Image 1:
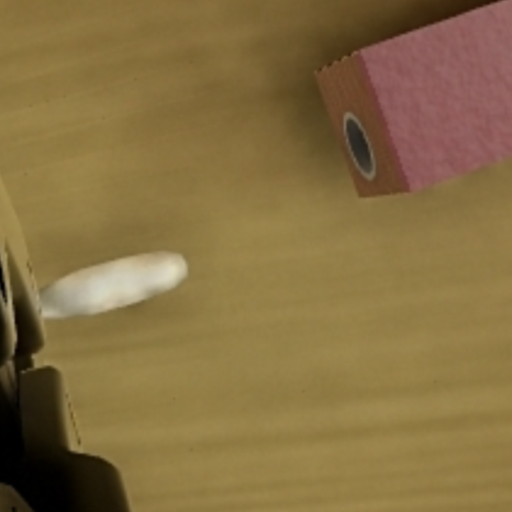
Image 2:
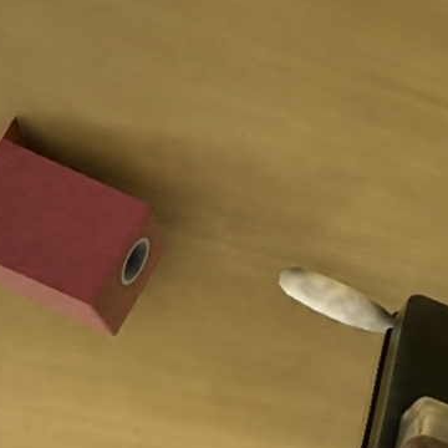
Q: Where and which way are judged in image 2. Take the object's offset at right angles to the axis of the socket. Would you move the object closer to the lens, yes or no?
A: No
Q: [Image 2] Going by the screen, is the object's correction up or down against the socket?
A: The correction is down on the screen.
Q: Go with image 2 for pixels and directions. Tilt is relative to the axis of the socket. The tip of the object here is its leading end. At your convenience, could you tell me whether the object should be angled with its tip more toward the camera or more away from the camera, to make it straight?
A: Away
